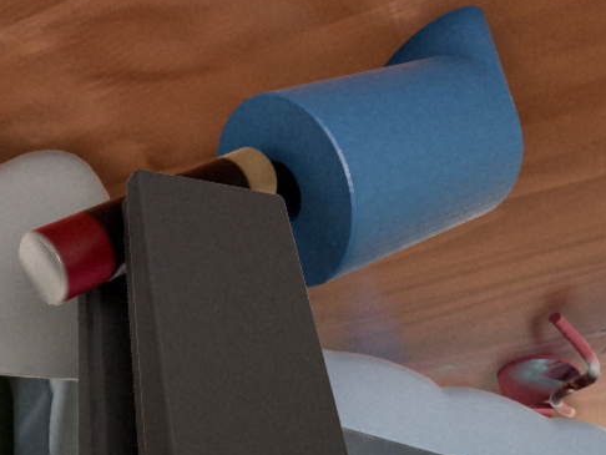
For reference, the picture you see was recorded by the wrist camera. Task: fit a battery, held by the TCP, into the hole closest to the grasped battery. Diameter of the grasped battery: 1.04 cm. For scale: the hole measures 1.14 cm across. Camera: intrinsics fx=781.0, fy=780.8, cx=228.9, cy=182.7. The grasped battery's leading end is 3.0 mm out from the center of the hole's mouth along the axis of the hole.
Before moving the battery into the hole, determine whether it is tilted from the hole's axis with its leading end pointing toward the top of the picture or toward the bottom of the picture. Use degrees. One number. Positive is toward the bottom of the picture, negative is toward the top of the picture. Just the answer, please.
-5
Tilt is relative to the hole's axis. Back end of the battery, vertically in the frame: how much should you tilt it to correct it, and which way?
5°, up
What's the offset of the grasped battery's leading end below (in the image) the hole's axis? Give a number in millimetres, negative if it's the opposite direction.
-4
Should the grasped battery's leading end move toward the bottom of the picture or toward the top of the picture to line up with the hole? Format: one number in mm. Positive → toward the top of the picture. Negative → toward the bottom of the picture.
-4
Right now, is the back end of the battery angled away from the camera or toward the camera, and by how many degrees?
Toward the camera, 6 degrees
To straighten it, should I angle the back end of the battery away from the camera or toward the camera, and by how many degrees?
Away from the camera, 6 degrees
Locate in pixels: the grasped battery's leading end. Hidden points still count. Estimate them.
(260, 173)
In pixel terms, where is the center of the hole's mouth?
(277, 192)
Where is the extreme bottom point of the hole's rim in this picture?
(287, 224)
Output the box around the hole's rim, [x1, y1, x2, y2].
[255, 160, 301, 224]
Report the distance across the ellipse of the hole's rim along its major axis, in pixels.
66 px
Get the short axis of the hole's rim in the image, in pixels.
42 px
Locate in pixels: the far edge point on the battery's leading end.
(241, 180)
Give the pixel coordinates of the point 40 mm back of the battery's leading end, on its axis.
(67, 257)
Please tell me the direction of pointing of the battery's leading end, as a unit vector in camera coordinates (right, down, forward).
[0.67, -0.29, 0.68]
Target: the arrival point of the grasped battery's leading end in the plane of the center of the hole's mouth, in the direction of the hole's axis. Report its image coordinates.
(273, 170)
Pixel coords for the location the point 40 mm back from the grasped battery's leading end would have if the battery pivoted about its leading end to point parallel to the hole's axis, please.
(45, 236)
